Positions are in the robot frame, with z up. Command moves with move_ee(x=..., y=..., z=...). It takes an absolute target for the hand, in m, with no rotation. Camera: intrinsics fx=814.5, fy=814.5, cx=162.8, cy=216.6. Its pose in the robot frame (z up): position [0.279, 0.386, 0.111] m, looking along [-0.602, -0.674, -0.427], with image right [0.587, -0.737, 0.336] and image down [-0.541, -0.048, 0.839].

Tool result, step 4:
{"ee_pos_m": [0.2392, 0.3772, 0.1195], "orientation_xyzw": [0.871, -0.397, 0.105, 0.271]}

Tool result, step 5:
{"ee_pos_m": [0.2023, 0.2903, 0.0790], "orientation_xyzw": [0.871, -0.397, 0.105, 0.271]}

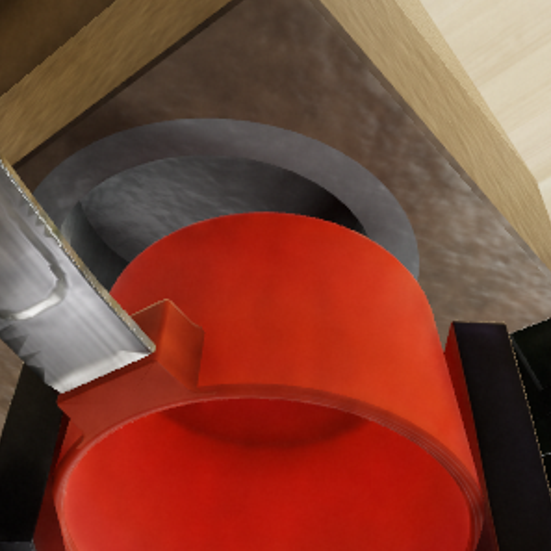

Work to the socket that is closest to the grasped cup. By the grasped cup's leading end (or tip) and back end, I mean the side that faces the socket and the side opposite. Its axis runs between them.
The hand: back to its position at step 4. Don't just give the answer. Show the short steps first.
Now at [0.2023, 0.2903, 0.0790]
Move by [0.0369, 0.0869, 0.0405]
x: 0.2023 + 0.0369 = 0.2392
y: 0.2903 + 0.0869 = 0.3772
z: 0.0790 + 0.0405 = 0.1195
Final answer: move_ee(x=0.2392, y=0.3772, z=0.1195)

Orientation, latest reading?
[0.871, -0.397, 0.105, 0.271]

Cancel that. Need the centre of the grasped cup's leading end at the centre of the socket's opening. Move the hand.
move_ee(x=0.1963, y=0.2897, z=0.0655)
